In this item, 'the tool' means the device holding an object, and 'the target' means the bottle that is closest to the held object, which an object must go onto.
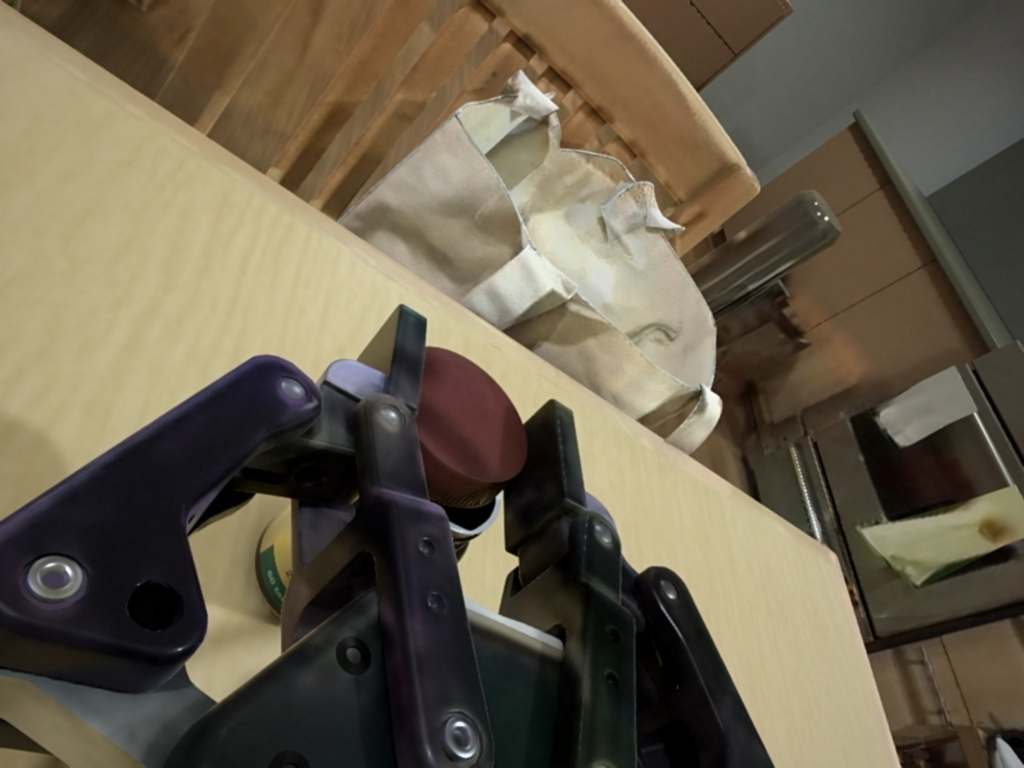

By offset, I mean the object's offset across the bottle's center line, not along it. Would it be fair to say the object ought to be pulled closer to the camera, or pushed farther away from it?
pushed
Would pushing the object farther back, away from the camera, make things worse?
No
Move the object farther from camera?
Yes
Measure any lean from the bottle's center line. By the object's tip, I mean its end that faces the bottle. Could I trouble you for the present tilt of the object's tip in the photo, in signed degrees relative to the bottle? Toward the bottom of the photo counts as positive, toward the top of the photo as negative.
+7°
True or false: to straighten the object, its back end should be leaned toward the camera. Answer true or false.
true
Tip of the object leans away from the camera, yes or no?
No
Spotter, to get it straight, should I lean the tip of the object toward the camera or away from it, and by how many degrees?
Away from the camera, 3°
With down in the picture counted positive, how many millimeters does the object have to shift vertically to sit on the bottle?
12.6 mm
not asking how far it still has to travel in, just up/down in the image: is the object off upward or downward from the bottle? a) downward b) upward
b
